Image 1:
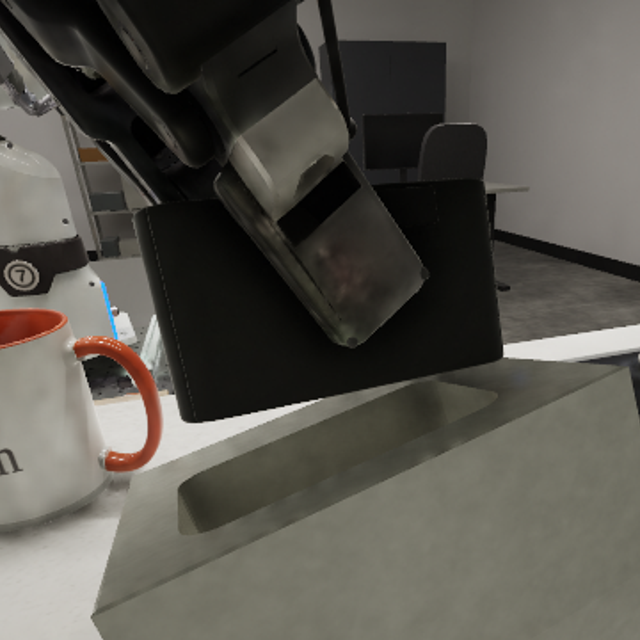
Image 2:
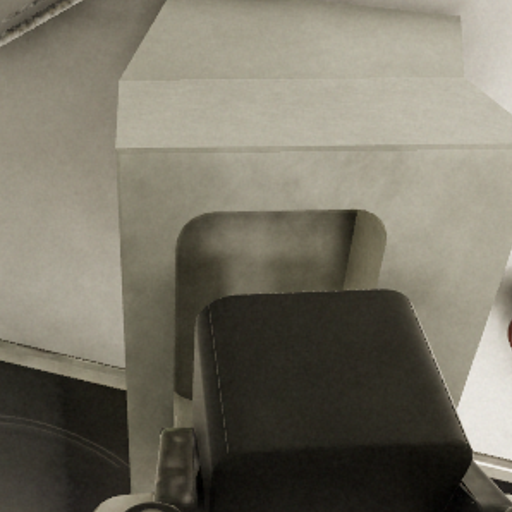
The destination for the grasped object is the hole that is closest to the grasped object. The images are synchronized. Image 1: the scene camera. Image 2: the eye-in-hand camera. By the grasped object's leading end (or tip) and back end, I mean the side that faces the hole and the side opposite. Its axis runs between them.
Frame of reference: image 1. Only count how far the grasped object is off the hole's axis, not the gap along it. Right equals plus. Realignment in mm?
-6.8 mm

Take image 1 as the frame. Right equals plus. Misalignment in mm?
6.8 mm

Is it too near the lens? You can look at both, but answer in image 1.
No

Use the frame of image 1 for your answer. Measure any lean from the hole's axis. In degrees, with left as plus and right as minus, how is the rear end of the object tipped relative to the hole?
-10°

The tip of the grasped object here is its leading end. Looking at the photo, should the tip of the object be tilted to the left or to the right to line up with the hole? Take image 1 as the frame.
To the right.

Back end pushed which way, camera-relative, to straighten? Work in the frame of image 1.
Toward the camera.

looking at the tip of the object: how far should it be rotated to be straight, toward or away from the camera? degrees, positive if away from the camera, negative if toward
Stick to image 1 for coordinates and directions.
+3°
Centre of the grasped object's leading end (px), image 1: (337, 382)
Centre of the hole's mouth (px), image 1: (330, 442)
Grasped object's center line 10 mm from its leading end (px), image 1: (330, 342)
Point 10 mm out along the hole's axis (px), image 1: (316, 404)
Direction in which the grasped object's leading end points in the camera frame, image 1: [0.16, 0.97, 0.21]
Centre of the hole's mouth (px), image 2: (269, 348)
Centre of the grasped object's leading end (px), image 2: (286, 402)
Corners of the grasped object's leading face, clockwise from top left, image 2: (195, 293), (420, 285), (351, 479), (188, 487)
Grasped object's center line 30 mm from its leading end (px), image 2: (309, 506)
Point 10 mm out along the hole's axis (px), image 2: (275, 372)
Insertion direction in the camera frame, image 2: [-0.04, -0.62, 0.78]
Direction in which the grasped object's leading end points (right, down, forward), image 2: [-0.05, -0.75, 0.66]
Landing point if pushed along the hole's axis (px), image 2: (278, 370)
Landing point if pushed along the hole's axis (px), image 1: (354, 428)

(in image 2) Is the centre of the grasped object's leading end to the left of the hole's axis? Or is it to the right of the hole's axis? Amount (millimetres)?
Right, 0.8 mm
